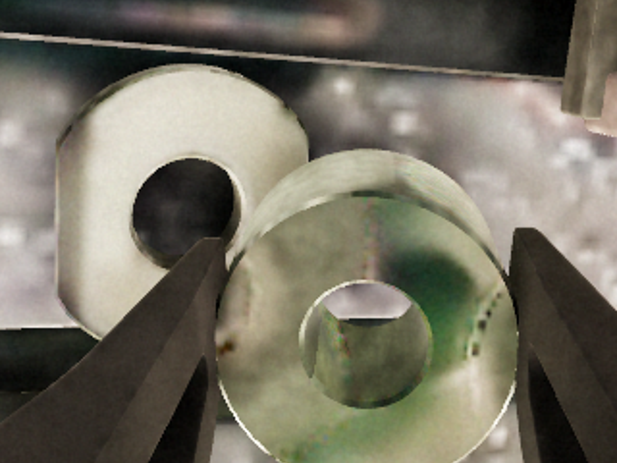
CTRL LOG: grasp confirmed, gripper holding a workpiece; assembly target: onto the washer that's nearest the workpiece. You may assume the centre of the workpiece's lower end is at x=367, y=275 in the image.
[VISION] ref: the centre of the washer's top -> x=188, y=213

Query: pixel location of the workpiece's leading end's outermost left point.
x=237, y=270
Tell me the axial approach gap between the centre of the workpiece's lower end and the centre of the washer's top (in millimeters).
12
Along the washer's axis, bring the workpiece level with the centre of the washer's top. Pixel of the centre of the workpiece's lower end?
x=342, y=250
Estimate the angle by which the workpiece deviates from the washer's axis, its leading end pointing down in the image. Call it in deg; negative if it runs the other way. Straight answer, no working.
-4
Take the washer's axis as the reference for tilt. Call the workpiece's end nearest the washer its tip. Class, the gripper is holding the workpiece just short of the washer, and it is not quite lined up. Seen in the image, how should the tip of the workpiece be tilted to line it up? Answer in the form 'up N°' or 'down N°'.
down 4°
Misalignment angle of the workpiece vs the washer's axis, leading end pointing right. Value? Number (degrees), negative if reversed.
21
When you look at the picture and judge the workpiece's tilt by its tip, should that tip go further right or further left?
The tip should go further left.
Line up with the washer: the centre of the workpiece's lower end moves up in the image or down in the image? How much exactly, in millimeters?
9 mm up
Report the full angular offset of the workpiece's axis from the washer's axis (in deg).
21
